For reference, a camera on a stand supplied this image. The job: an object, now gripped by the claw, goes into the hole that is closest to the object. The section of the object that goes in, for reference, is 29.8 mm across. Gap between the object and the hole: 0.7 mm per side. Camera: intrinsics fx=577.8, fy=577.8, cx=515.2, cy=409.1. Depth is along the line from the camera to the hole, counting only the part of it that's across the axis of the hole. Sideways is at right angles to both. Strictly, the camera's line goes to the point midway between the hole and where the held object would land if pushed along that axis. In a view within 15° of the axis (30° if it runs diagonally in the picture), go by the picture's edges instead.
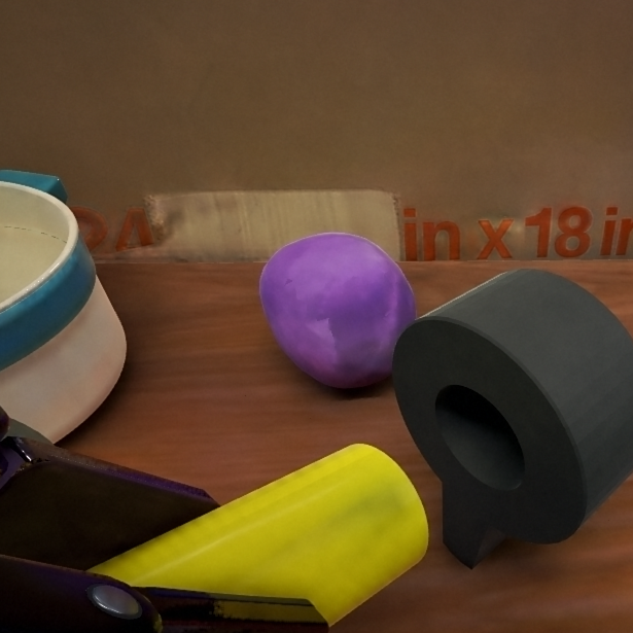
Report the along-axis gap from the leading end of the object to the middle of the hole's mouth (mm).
30 mm
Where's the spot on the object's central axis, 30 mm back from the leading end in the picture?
(254, 580)
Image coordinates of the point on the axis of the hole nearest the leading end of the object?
(383, 511)
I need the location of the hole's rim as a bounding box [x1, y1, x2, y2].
[435, 384, 525, 490]
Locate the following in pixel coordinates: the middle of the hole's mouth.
(477, 439)
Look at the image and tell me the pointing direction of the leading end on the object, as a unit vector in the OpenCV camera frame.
[0.61, -0.34, 0.72]
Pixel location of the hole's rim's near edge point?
(505, 418)
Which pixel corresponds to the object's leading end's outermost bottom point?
(417, 562)
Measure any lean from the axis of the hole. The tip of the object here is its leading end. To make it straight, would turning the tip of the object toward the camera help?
Yes
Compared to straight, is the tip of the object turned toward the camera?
No
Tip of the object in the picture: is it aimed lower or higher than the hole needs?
lower
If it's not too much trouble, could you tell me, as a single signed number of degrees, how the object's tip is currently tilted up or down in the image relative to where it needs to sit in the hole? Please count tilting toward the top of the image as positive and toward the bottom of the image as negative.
-6°
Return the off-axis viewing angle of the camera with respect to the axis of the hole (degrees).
60 degrees
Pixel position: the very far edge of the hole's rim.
(454, 456)
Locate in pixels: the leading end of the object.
(381, 505)
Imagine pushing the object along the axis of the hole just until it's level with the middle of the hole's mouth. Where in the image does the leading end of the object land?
(477, 433)
